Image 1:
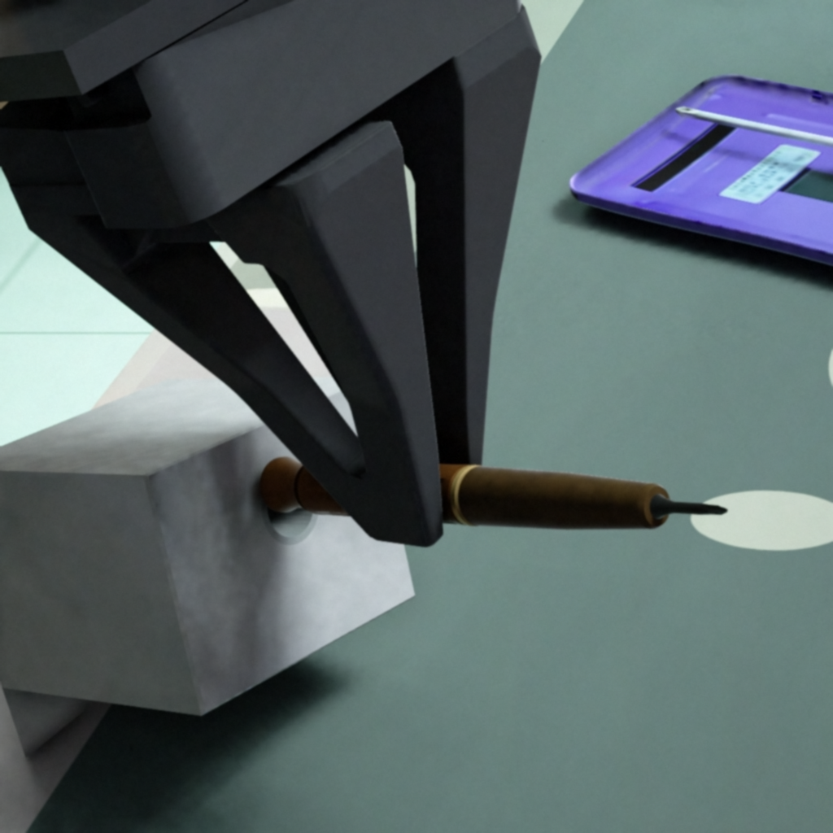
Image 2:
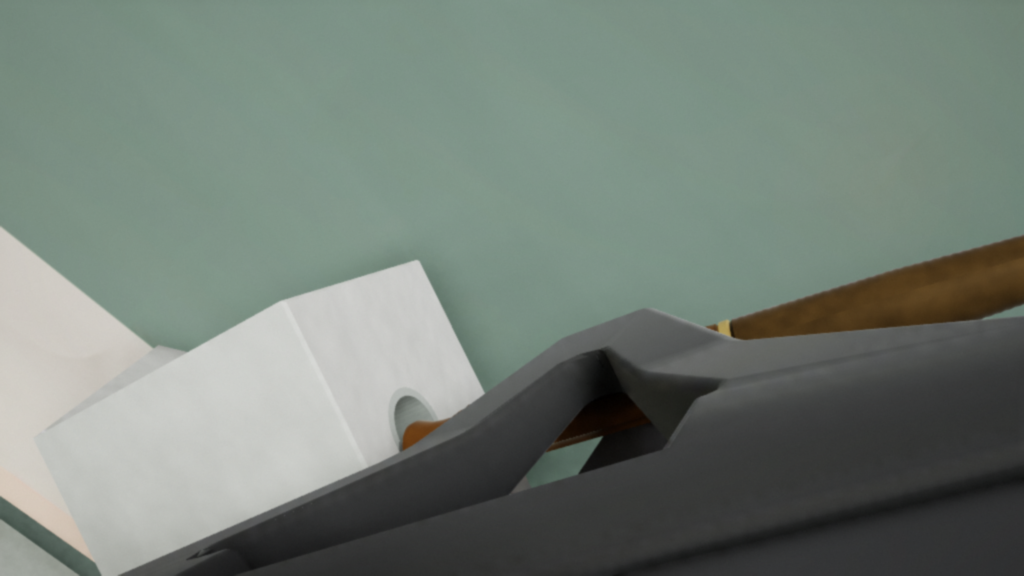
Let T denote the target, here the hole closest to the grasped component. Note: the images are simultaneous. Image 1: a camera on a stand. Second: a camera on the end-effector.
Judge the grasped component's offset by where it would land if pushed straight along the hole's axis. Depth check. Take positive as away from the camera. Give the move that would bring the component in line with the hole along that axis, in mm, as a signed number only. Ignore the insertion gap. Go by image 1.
+4.2
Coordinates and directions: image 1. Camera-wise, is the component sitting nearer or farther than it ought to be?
nearer
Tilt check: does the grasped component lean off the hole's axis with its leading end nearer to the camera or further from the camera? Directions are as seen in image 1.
further
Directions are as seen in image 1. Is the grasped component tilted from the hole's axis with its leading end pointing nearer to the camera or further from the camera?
further
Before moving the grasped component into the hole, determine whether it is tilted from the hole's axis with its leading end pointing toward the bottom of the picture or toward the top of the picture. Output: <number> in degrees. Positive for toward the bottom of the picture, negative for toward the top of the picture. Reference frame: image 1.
-1
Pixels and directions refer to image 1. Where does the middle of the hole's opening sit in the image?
(290, 504)
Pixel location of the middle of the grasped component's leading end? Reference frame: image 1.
(279, 484)
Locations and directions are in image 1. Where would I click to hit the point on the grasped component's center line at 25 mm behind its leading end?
(376, 489)
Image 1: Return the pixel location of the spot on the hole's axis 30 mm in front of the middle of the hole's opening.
(418, 510)
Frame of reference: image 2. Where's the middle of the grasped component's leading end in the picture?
(419, 454)
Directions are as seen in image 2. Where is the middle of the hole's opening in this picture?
(417, 429)
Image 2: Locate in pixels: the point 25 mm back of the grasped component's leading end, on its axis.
(571, 407)
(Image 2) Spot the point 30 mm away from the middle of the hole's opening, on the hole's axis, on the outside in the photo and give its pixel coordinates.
(588, 356)
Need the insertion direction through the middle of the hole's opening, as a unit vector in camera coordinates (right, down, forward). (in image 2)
[-0.84, 0.41, 0.36]
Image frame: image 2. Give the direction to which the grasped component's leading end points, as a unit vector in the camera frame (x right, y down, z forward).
[-0.87, 0.33, 0.37]
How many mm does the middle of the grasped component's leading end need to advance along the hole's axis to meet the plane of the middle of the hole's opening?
1.4 mm
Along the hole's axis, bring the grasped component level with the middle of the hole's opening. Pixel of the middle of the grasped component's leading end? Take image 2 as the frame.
(411, 457)
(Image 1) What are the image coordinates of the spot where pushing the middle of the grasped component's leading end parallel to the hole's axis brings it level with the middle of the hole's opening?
(273, 484)
